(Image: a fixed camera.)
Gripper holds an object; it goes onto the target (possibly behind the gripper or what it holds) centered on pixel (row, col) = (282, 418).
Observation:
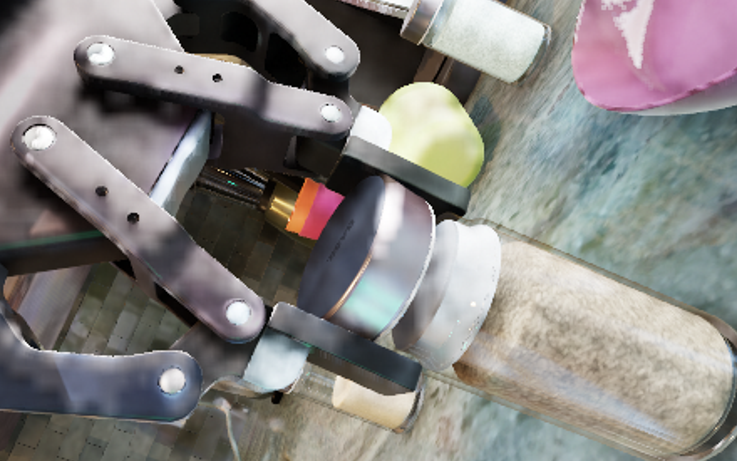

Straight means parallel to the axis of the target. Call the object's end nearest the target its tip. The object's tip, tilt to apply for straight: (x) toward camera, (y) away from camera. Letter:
x

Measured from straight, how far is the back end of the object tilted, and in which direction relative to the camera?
10.7°, toward the camera
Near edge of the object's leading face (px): (419, 291)

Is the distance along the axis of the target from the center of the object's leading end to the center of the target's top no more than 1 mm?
No
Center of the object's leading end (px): (382, 274)

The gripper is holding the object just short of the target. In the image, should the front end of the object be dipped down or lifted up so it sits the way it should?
up

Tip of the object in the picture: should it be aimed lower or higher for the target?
higher
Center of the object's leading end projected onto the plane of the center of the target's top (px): (413, 287)
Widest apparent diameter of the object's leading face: 170 px
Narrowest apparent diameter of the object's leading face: 69 px
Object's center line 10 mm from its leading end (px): (350, 258)
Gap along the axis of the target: 9.3 mm
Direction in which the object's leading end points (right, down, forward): [0.85, 0.44, 0.28]
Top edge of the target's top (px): (447, 211)
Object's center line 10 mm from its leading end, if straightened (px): (347, 260)
